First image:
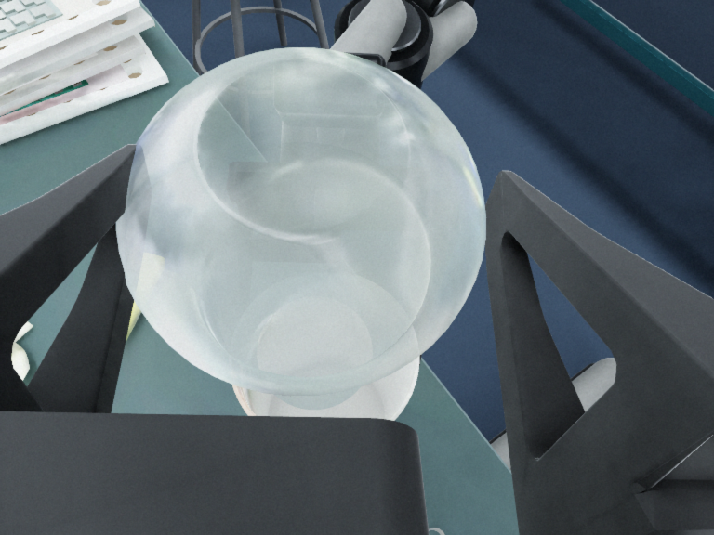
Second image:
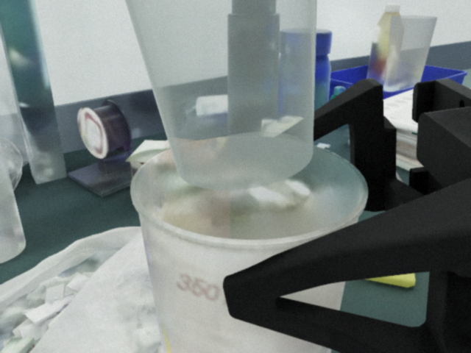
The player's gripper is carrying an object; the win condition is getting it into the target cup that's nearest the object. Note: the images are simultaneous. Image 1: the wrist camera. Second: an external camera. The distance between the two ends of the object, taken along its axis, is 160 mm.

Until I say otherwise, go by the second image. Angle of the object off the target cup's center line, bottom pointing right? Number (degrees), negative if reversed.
+7.3
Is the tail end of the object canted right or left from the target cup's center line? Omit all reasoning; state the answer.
left
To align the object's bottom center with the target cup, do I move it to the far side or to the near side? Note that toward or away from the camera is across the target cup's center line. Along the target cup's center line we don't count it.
near side
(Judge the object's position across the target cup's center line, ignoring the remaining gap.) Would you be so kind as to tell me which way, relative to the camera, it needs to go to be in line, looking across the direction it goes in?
Toward the camera
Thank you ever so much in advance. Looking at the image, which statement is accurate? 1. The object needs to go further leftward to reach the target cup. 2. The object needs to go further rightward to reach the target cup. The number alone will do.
2
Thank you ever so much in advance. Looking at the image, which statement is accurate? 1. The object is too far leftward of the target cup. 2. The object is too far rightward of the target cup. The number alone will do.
1
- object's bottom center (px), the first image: [315, 350]
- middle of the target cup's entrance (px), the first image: [324, 351]
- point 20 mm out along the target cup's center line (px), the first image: [324, 335]
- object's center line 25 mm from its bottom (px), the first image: [314, 336]
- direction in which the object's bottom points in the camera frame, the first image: [-0.05, 0.38, 0.92]
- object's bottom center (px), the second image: [244, 156]
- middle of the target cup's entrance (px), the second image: [248, 175]
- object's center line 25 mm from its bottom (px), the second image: [235, 93]
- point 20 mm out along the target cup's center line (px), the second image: [249, 125]
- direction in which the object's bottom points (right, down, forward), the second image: [0.13, 0.88, 0.45]
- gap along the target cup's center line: 0.6 cm
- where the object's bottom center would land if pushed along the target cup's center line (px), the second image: [244, 170]
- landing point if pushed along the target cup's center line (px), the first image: [315, 355]
